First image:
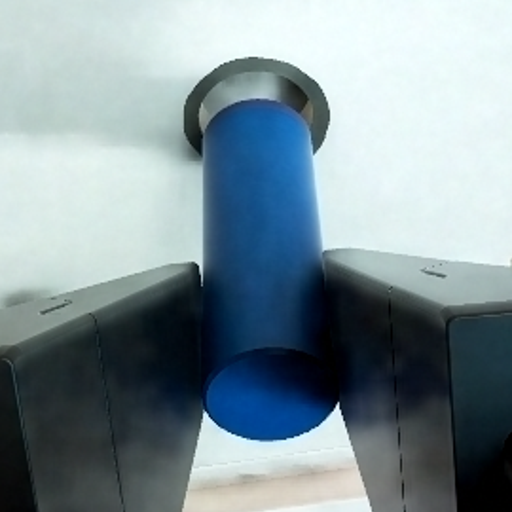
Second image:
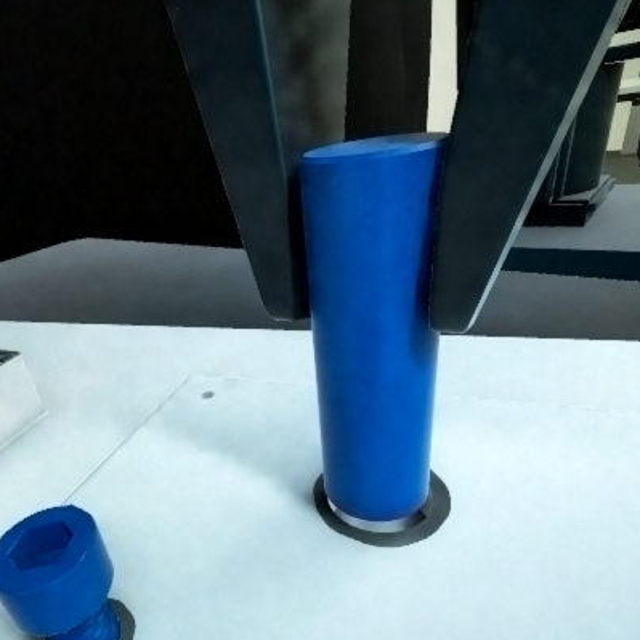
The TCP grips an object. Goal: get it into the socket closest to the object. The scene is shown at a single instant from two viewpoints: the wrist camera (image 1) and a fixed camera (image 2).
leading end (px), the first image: x=256, y=140
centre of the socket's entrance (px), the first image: x=256, y=119
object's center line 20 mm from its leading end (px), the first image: x=261, y=230
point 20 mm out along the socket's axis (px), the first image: x=259, y=205
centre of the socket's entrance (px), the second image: x=378, y=493
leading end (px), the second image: x=374, y=486
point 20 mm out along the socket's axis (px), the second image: x=378, y=391
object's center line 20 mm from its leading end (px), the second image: x=373, y=379
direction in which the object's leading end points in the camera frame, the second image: [0.15, 0.84, 0.51]
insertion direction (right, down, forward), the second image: [0.16, 0.85, 0.51]
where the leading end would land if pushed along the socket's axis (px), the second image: x=374, y=500
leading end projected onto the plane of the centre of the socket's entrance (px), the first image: x=256, y=128

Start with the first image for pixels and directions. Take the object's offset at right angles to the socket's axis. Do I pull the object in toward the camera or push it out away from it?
Pull it in toward the camera, 1.8 mm.

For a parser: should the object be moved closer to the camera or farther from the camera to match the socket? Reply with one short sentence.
It should be moved closer to the camera.

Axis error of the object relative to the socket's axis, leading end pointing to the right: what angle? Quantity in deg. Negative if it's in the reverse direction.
0

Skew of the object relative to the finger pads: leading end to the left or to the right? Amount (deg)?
0°
